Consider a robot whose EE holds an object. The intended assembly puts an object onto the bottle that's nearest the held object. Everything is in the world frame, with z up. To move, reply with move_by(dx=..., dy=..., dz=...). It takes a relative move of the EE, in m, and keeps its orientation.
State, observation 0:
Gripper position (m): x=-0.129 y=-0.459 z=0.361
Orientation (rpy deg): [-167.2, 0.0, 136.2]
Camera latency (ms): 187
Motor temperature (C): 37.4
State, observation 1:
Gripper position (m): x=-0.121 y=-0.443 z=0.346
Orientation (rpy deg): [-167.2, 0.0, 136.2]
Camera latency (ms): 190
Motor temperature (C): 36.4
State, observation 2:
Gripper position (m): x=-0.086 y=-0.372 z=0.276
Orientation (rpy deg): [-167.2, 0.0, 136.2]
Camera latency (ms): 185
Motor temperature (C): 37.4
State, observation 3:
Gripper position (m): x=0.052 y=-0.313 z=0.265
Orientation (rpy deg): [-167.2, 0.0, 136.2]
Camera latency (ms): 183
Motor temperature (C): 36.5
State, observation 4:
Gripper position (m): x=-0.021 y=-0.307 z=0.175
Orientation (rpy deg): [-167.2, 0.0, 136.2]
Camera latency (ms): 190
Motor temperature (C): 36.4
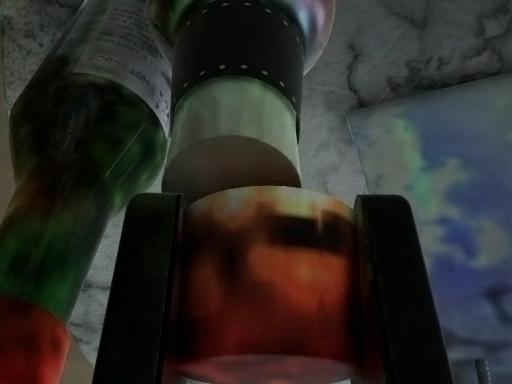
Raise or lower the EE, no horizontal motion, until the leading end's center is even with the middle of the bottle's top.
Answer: move_by(dx=0.000, dy=0.000, dz=-0.008)
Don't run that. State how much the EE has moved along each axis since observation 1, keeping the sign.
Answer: x=0.100 y=0.136 z=-0.171
